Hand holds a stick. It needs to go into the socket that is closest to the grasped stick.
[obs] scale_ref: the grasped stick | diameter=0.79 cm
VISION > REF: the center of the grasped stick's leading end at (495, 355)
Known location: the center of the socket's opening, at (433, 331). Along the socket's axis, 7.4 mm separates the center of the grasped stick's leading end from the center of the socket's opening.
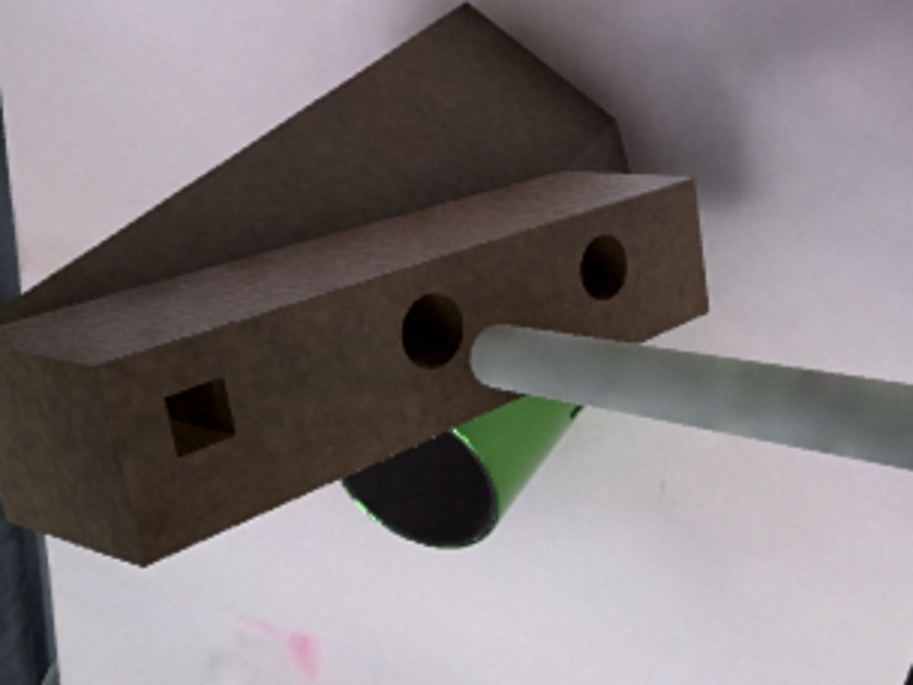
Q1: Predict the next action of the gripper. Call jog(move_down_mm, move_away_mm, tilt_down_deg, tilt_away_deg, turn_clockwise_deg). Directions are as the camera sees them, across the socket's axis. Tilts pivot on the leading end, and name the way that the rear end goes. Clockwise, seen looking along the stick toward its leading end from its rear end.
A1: jog(-1.9, -4.0, -1, 8, 0)
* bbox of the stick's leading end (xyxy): [468, 324, 521, 386]
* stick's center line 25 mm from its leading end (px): (621, 377)
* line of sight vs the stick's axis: 35°
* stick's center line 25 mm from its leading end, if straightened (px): (644, 378)
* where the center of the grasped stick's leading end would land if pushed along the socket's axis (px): (455, 349)
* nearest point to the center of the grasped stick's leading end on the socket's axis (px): (473, 336)
